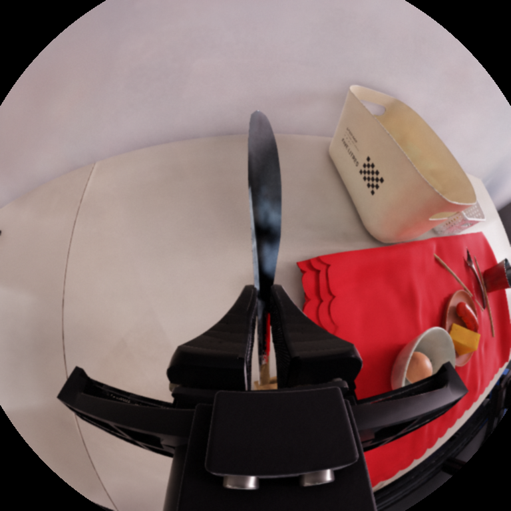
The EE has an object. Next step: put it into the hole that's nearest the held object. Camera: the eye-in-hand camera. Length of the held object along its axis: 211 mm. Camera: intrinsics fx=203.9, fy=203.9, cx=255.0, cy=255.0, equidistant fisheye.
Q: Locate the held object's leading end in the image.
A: (264, 384)
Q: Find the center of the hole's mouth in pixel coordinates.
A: (274, 381)
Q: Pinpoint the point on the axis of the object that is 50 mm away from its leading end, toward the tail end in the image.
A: (264, 355)
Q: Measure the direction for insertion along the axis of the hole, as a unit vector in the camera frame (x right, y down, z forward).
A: [0.03, 0.99, 0.13]
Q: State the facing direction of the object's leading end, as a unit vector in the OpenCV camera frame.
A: [0.03, 0.90, 0.44]
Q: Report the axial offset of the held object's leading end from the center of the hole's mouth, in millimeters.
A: 3.9 mm
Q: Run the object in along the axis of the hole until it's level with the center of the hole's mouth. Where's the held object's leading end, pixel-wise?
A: (264, 386)
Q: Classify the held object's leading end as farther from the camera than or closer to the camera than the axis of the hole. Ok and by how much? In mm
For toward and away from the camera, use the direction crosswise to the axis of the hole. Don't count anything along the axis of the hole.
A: Closer, 8.7 mm
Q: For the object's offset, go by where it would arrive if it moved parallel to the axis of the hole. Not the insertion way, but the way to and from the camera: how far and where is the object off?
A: 8.7 mm too close to the camera
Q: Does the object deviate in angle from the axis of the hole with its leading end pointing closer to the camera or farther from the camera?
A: Farther
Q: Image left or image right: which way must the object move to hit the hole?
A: Image right
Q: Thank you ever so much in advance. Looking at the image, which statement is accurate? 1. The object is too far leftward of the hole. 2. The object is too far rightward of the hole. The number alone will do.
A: 1
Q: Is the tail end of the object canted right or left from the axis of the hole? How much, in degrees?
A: Right, 1 deg
